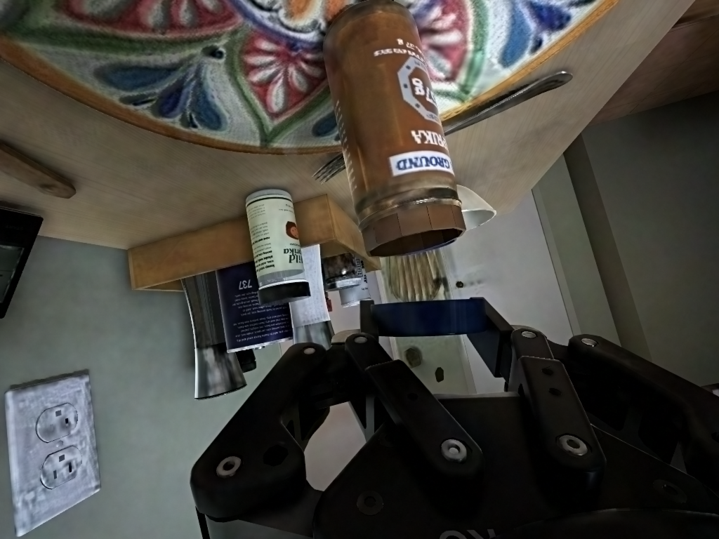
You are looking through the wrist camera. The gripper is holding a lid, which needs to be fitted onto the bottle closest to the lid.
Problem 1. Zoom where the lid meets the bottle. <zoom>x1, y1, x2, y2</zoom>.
<zoom>330, 170, 550, 390</zoom>
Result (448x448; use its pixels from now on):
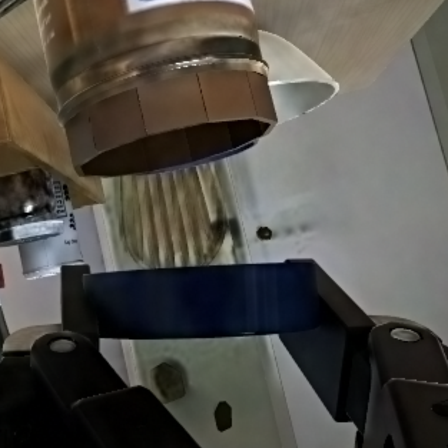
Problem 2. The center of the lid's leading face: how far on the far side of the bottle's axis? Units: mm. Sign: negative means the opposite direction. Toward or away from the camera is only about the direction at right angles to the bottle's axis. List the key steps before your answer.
Leading end at [195, 269], bottle at [173, 152]
Gap along the axis ≈ 25.9 mm
Pushed straight on, it lands at [170, 158]
Its miss has a component of 5.5 px away from the camera
Scale that way ≈ 0.73 px/mm
Offset = 5.5 / 0.73 = 7.5 mm
=> 7.5
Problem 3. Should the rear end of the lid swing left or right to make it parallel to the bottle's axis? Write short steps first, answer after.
Leading end at [195, 269]
10 mm back along its center line: [198, 314]
If it were straight, that would be at [205, 313]
The difference has a component of 6.9 px left
At about 4.57 px/mm, that's 6.9 / 4.57 = 1.5 mm
Its rear end leans asin(1.5 / 10) = 9° that way, so its leading end points right
=> right
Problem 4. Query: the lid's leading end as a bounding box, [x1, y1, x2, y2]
[82, 262, 316, 275]
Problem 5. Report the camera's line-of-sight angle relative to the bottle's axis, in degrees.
80°
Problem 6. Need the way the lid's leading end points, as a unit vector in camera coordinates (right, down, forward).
[-0.05, -0.99, 0.13]
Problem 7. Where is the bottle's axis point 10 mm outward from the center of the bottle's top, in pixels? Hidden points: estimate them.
[183, 196]
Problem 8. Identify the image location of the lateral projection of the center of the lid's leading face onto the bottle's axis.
[200, 268]
